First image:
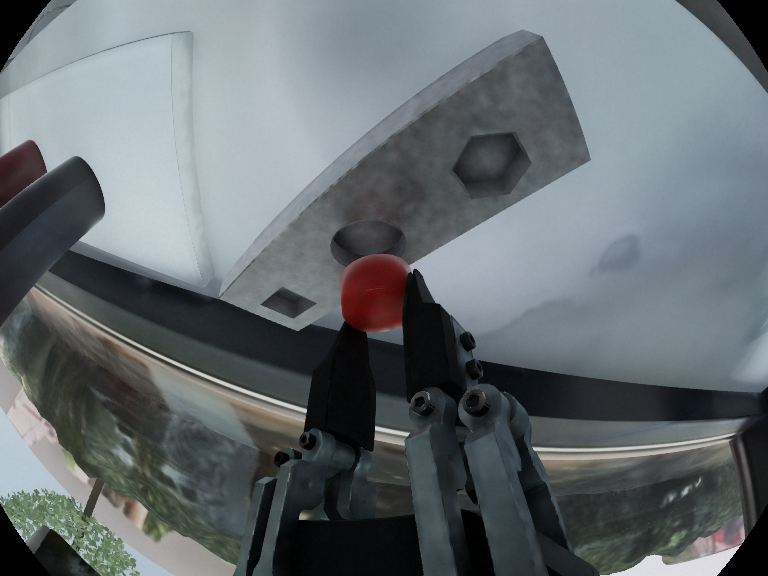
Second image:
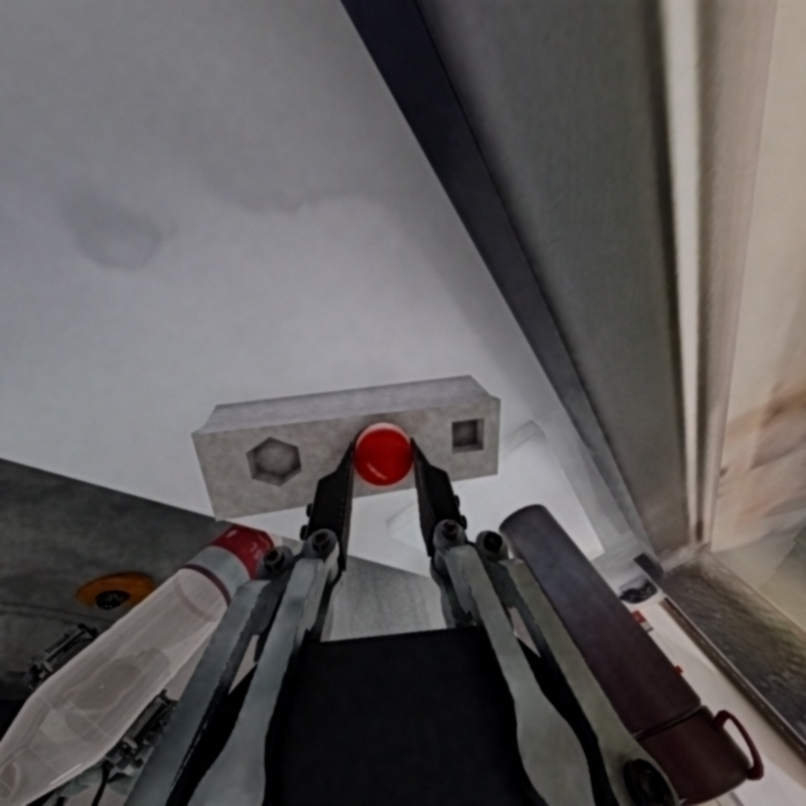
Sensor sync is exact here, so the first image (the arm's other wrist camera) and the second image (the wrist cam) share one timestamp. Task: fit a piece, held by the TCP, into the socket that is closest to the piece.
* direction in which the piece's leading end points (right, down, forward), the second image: [-0.10, -0.24, 0.97]
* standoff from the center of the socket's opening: 13.4 mm
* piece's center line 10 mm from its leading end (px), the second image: (383, 455)
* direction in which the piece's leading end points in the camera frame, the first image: [-0.16, -0.77, 0.62]
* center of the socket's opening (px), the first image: (368, 247)
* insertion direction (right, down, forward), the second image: [-0.20, -0.24, 0.95]
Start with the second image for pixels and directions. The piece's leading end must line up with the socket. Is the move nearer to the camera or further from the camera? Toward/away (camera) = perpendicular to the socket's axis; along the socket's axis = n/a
further
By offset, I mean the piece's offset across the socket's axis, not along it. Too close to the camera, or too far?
Too close.
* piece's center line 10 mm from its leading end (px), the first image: (379, 298)
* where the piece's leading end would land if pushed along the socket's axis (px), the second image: (380, 439)
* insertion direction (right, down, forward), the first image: [-0.08, -0.81, 0.57]
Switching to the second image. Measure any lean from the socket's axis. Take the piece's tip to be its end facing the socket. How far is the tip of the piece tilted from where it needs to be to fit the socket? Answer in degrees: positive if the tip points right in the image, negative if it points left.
+5°
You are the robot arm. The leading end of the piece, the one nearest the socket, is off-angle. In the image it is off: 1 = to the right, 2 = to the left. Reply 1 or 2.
1
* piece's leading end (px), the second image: (383, 447)
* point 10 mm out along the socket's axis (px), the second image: (379, 455)
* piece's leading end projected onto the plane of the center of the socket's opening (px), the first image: (373, 256)
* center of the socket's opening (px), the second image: (377, 448)
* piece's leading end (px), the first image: (375, 280)
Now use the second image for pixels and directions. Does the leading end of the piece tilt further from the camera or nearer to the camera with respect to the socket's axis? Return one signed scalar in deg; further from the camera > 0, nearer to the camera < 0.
1
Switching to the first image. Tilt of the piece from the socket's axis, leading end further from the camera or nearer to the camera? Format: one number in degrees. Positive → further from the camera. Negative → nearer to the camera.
3
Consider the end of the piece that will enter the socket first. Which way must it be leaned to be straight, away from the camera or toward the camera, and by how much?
Toward the camera, 3°
